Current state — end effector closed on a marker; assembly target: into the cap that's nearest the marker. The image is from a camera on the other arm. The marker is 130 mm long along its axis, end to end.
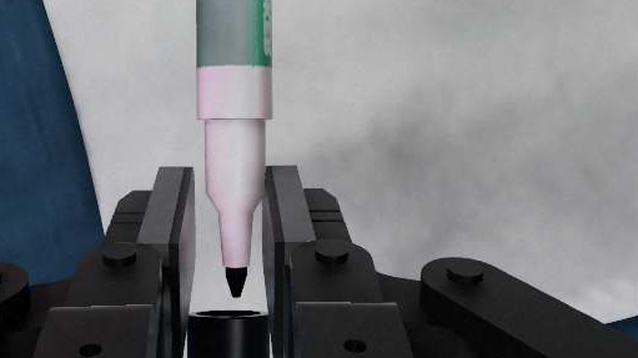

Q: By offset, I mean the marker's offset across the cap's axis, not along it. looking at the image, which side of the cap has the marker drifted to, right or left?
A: right
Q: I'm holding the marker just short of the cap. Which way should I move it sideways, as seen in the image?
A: Left.
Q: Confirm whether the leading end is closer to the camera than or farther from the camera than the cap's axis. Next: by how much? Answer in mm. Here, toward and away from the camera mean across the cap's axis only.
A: Hard to tell from this view: probably between 5.0 mm closer and 6.0 mm farther. I'd look again from closer, or from another side.
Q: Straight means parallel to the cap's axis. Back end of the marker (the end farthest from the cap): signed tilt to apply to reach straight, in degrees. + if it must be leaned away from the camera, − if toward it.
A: 7°
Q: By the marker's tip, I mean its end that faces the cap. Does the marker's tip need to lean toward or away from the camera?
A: It needs to lean toward the camera.
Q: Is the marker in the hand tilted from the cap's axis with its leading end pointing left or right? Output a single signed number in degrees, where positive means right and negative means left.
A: 0
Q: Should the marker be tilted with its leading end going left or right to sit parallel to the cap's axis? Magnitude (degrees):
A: 0°
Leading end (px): (236, 297)
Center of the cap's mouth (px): (228, 313)
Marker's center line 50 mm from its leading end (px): (234, 38)
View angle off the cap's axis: 85°
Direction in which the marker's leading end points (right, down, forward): [0.01, 1.00, -0.06]
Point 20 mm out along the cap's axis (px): (228, 207)
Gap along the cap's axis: 3.0 mm
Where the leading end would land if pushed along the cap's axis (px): (236, 313)
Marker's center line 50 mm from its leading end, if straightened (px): (236, 44)
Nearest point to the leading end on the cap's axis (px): (228, 297)
